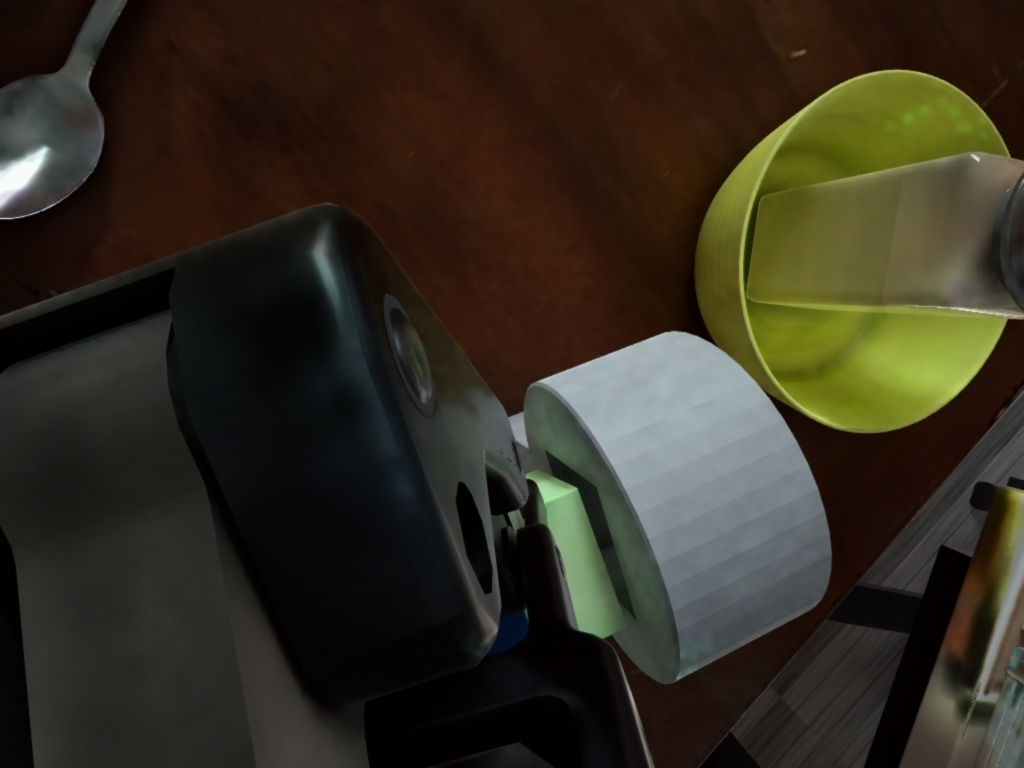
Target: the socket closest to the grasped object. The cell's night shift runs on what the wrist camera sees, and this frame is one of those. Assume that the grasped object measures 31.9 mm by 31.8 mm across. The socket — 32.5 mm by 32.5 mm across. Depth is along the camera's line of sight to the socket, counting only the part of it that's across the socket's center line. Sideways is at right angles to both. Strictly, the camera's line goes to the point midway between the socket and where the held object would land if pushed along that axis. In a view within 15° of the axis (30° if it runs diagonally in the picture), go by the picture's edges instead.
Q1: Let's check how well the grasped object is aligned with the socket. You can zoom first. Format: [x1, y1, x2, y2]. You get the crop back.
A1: [470, 370, 760, 660]
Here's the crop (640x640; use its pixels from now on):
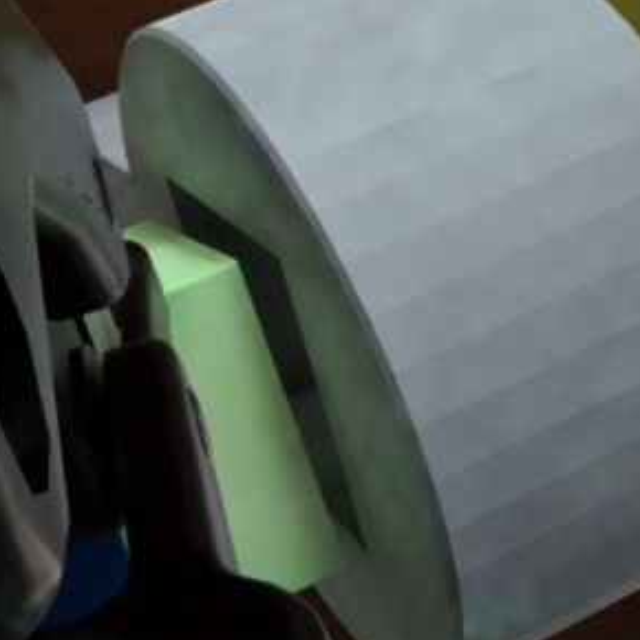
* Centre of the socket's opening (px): (257, 348)
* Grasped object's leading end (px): (239, 375)
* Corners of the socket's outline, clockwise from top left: (164, 174), (279, 258), (368, 554), (241, 417)
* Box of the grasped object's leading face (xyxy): [149, 218, 349, 569]
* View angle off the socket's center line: 76 degrees
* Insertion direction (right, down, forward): [0.91, -0.35, 0.22]
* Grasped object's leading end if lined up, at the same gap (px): (232, 360)
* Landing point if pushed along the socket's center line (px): (264, 364)
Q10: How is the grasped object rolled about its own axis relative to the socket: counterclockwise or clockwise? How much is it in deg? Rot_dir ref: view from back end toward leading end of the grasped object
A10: 10 degrees counterclockwise
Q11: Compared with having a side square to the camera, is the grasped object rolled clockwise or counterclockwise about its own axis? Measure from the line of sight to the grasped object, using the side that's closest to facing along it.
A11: Clockwise
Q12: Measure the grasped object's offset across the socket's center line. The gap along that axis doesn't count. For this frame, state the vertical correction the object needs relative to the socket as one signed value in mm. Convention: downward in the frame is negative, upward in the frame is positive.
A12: +1.8 mm
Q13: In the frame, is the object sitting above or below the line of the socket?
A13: Below
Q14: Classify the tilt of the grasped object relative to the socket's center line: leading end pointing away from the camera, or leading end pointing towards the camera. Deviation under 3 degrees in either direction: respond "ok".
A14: ok
